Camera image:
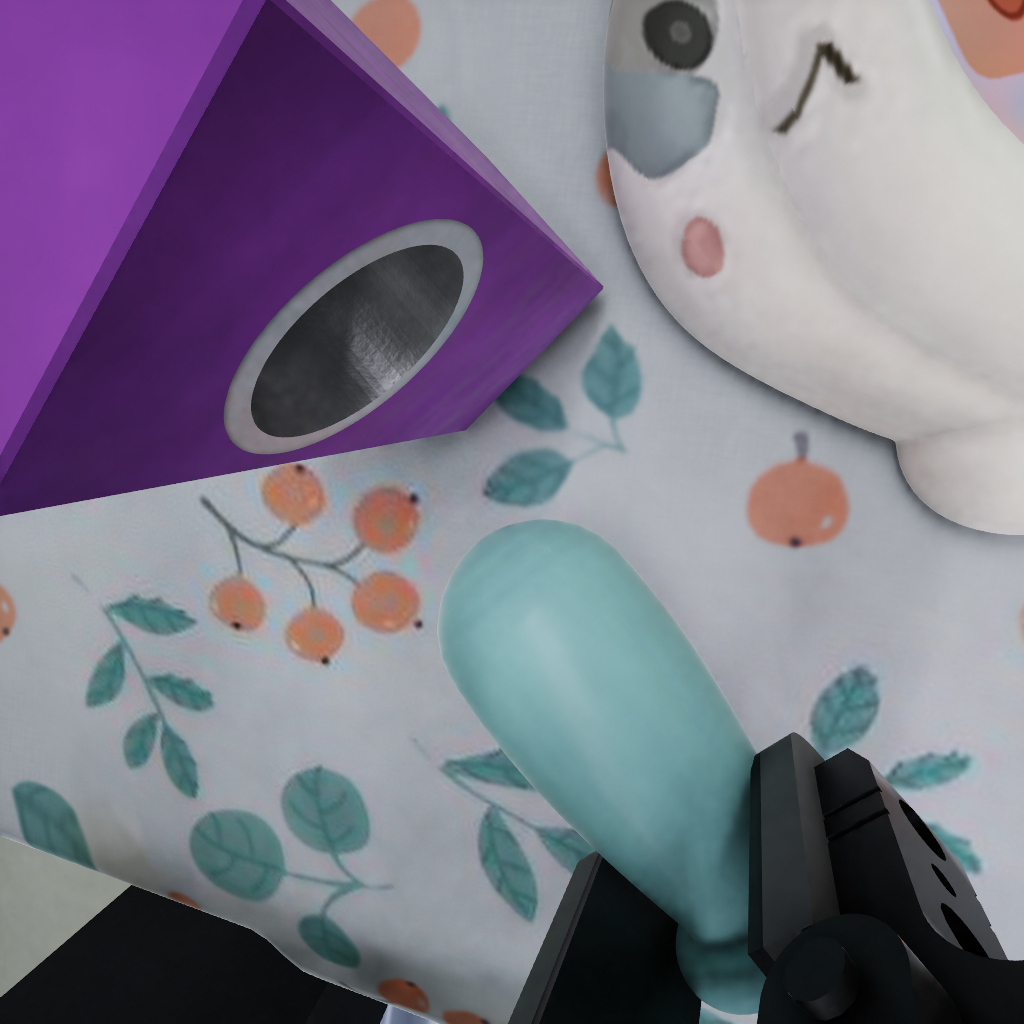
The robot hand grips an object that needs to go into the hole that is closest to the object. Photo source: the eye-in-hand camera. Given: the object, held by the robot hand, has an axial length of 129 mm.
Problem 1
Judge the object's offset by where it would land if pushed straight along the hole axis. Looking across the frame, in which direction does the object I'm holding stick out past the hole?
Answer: To the left.
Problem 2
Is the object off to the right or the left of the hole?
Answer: It's off to the left.
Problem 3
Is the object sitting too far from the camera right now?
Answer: Yes
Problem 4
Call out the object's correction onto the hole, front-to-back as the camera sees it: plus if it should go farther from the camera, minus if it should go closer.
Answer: -9.5 mm
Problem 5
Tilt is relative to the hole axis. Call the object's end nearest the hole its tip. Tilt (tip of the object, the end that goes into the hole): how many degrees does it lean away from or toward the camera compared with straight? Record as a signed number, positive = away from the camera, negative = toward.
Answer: 8°
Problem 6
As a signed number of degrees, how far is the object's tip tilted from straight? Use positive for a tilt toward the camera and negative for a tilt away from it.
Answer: -8°
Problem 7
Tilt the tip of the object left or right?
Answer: Left
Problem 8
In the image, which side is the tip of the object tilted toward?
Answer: Right
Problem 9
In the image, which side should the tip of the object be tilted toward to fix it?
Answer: Left
